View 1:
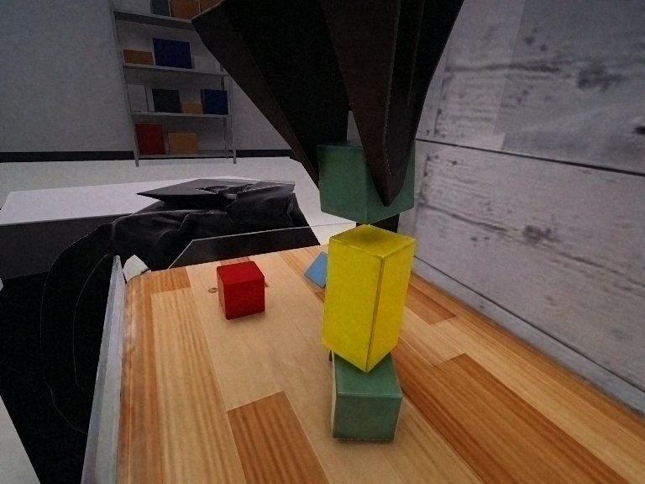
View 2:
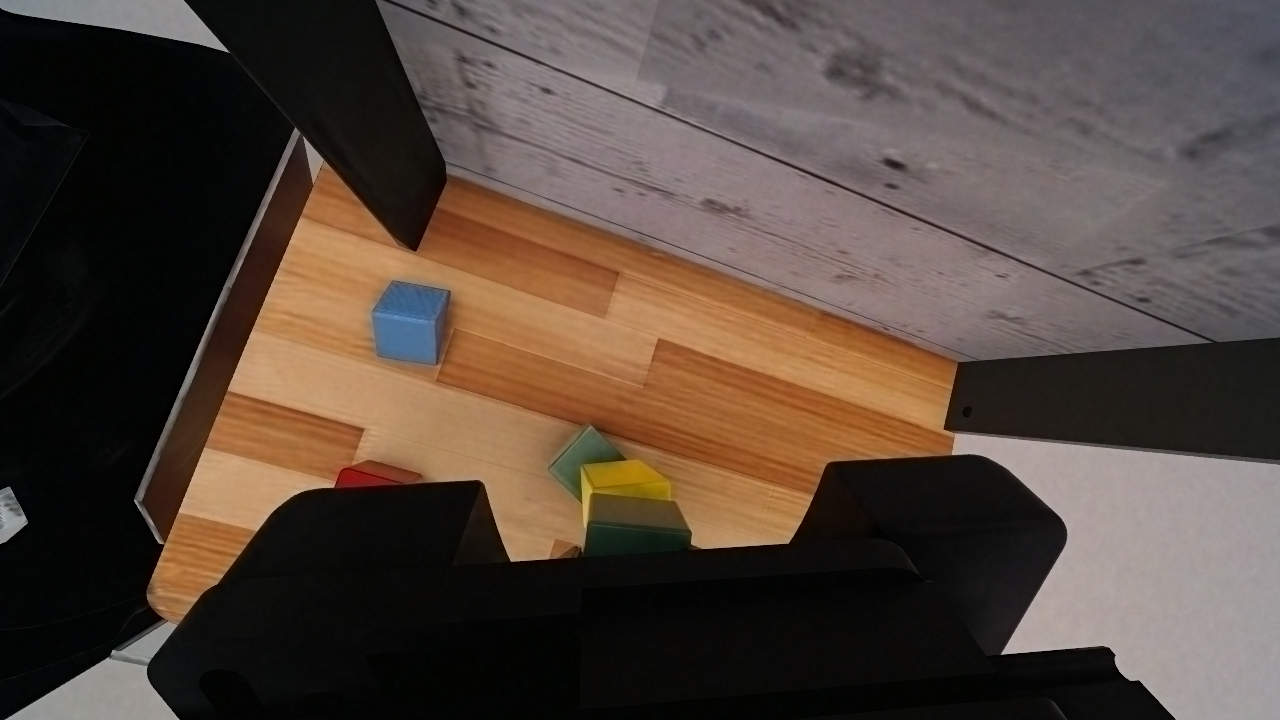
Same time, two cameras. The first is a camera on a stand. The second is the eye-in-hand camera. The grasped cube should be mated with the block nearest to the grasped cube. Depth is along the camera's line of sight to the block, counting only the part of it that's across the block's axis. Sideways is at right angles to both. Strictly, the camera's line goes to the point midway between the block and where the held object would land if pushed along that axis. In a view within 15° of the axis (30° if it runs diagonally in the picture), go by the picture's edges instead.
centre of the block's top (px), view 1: x=373, y=237
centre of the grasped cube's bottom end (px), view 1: x=366, y=210
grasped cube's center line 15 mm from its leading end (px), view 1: x=365, y=176
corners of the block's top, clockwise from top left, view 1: x=328, y=236, x=365, y=222, x=417, y=238, x=383, y=257
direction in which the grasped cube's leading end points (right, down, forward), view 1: [0.08, 0.93, 0.37]
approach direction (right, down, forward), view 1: [-0.05, 0.92, 0.39]
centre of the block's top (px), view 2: x=634, y=524
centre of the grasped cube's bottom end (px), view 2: x=628, y=539
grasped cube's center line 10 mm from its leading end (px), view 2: x=630, y=551
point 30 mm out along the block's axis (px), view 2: x=652, y=550
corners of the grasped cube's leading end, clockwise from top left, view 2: x=589, y=491, x=677, y=500, x=666, y=586, x=578, y=578
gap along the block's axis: 11.8 mm
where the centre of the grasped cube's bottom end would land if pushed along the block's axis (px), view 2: x=623, y=529
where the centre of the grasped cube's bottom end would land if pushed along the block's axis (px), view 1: x=363, y=235
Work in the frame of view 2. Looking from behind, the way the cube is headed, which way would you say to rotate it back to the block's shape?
Counterclockwise.
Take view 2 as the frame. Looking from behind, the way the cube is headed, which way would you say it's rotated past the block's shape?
Clockwise.
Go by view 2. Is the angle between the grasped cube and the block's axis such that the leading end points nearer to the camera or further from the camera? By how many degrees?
1° nearer
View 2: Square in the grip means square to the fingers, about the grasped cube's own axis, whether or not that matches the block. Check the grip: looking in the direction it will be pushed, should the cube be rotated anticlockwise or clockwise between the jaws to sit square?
It should be rotated anticlockwise between the jaws.
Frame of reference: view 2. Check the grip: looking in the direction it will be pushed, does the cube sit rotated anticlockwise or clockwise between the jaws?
It sits rotated clockwise between the jaws.
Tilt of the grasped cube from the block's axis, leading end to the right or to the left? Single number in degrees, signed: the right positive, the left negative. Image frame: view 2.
8
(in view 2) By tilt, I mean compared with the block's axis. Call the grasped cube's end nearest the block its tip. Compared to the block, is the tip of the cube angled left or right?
Right.
